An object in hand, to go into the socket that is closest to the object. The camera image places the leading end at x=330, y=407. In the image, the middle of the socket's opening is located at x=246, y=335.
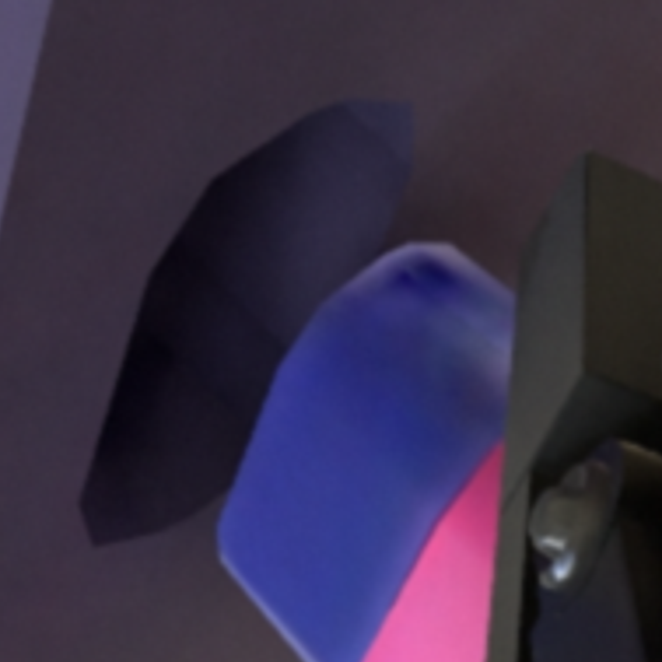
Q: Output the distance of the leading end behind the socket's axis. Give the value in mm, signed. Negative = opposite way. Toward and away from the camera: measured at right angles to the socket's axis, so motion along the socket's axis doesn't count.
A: 7.8
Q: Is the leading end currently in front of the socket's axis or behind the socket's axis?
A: behind
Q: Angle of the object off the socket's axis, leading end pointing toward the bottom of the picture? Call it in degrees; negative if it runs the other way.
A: 0.2
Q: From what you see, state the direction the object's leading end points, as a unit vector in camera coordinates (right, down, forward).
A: [-0.68, -0.66, 0.32]
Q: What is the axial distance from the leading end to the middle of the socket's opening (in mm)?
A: 2.8 mm
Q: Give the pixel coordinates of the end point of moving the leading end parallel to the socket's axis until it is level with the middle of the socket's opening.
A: x=296, y=373
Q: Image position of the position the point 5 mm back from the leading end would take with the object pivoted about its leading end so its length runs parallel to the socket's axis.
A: x=395, y=470
